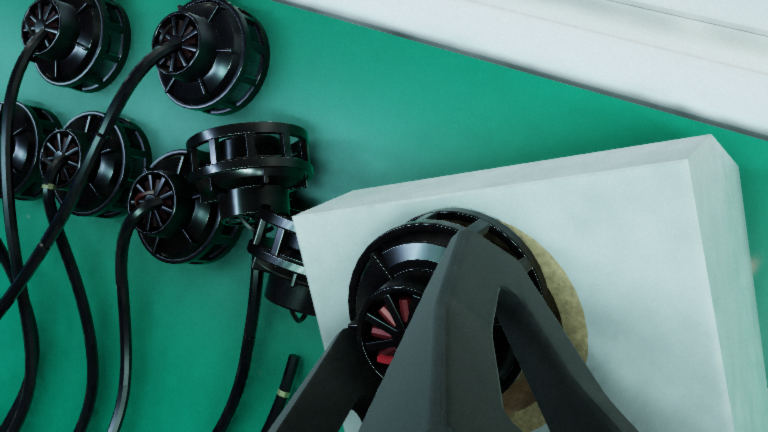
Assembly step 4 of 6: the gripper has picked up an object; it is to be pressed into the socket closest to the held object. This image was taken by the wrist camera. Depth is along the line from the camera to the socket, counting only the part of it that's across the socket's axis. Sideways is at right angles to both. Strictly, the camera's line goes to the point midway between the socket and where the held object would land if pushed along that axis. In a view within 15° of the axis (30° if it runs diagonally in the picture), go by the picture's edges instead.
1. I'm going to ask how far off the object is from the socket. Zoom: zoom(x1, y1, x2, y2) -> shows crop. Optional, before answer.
zoom(290, 52, 670, 432)
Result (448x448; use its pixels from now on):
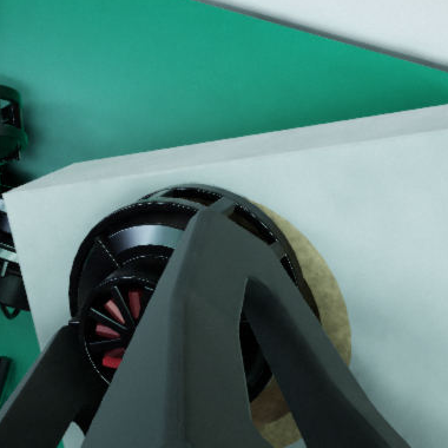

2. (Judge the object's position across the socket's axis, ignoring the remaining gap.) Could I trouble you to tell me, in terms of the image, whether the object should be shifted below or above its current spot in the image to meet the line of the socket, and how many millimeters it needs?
Below, 6.3 mm

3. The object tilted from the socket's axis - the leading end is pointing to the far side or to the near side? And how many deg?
0°
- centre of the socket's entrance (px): [212, 325]
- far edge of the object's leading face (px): [134, 345]
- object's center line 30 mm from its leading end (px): [126, 351]
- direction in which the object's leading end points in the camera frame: [0.46, -0.24, 0.85]
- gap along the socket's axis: 0.7 mm
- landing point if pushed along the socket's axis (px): [203, 286]
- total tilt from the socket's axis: 1°
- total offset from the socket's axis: 7.4 mm
